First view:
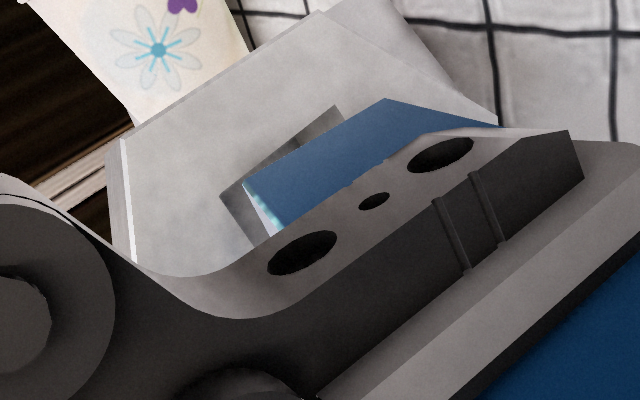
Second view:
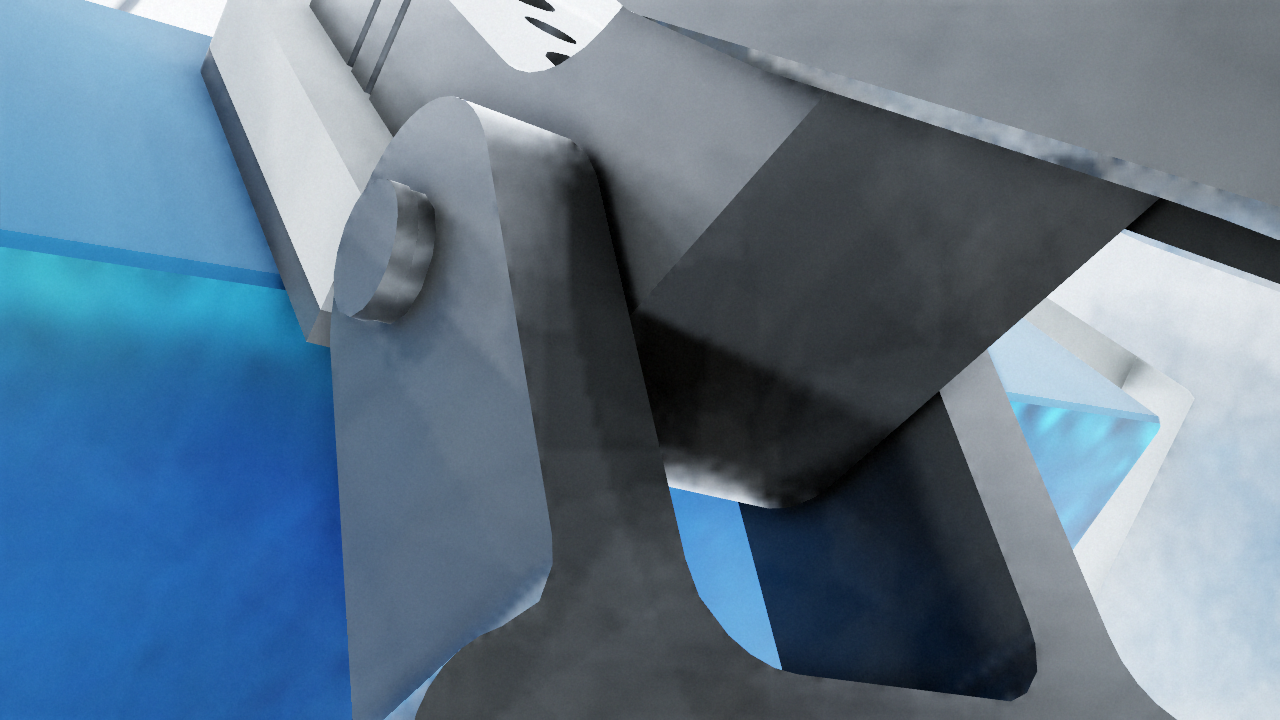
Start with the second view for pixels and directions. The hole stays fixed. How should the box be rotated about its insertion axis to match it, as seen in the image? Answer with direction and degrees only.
counterclockwise 5 degrees
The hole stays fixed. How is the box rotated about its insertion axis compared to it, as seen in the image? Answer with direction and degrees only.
clockwise 5 degrees
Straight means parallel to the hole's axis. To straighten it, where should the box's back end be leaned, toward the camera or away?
It should be leaned away from the camera.
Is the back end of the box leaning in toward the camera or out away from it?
toward
